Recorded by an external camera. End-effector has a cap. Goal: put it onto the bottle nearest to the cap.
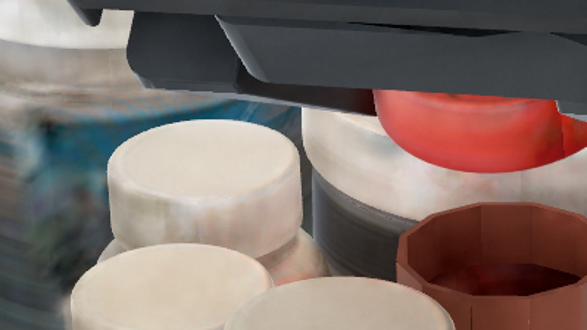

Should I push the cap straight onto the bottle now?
Not yet. Tilt the cap's rear end 4 degrees to the right and 14 degrees further from the camera, pivoting on its lower end. Then slide it straight on.
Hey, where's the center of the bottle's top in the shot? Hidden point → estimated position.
(503, 249)
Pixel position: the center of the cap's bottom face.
(501, 95)
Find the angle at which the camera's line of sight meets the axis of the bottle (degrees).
63 degrees
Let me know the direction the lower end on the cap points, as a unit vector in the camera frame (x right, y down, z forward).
[0.17, 0.77, 0.61]
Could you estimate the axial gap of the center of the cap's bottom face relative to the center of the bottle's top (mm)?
32.2 mm
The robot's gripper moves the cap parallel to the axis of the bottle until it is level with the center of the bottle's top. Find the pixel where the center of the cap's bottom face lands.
(504, 250)
